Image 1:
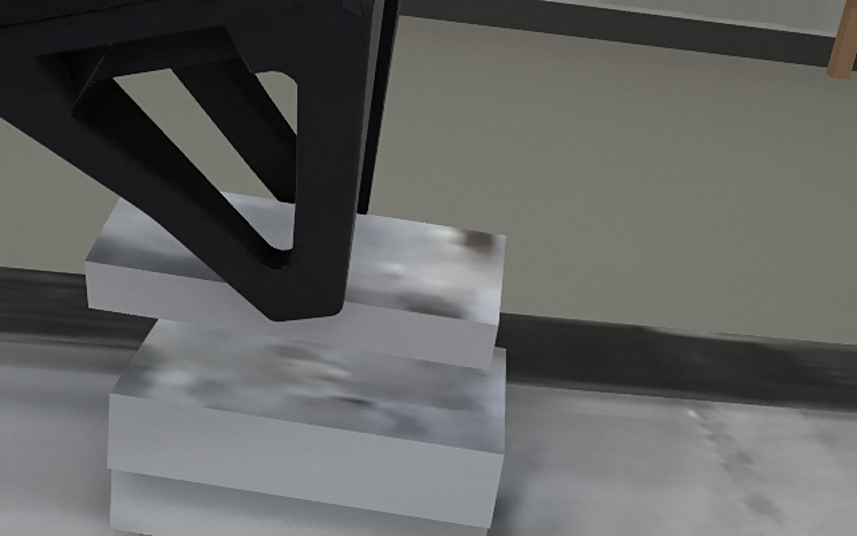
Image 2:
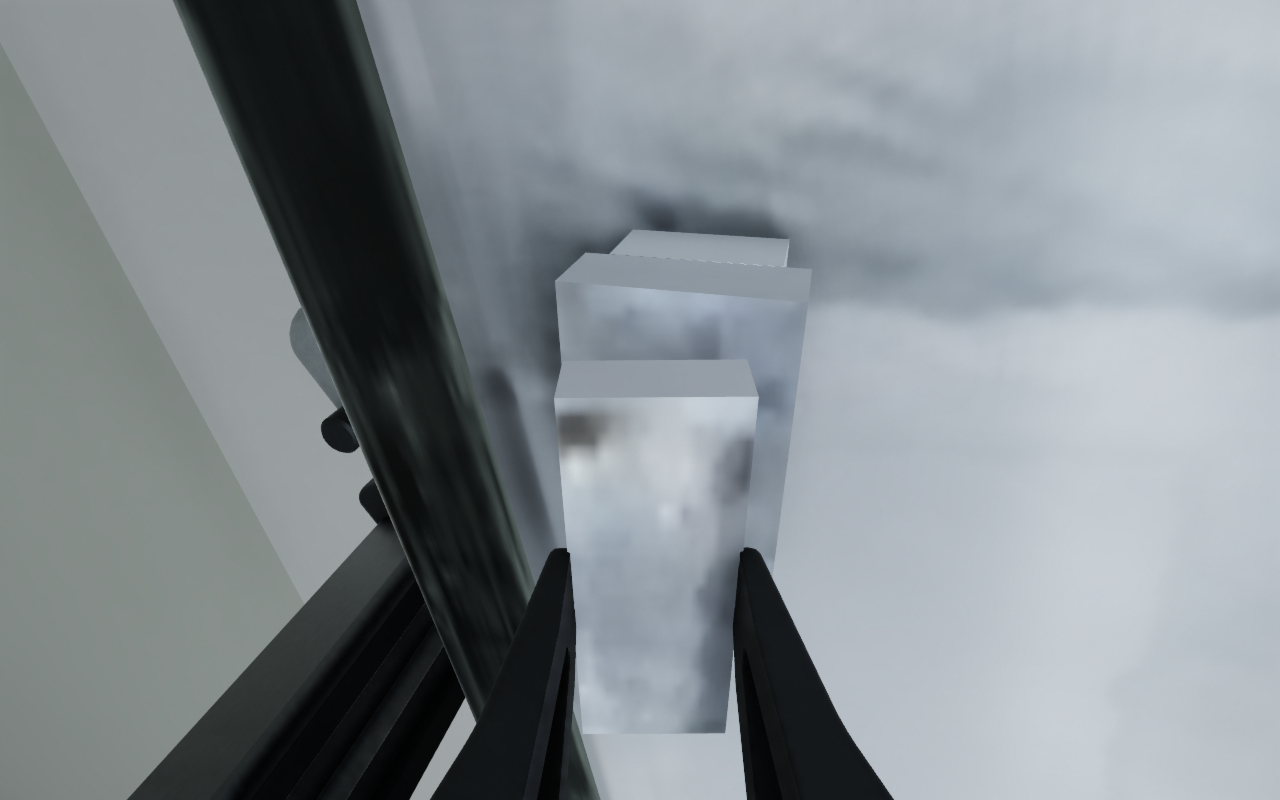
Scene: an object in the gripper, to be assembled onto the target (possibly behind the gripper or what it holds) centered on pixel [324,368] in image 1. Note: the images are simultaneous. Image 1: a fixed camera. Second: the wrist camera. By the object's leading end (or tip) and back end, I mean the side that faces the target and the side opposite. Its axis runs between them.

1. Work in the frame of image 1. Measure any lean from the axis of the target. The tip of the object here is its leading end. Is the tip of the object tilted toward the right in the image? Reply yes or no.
yes
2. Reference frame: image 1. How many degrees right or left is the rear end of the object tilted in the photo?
2° left.
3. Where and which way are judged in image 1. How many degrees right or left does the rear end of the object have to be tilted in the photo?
2° right.
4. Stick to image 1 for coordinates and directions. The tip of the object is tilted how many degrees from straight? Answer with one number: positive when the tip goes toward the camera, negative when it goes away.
-15°
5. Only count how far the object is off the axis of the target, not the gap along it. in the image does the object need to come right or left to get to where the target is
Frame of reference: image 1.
right
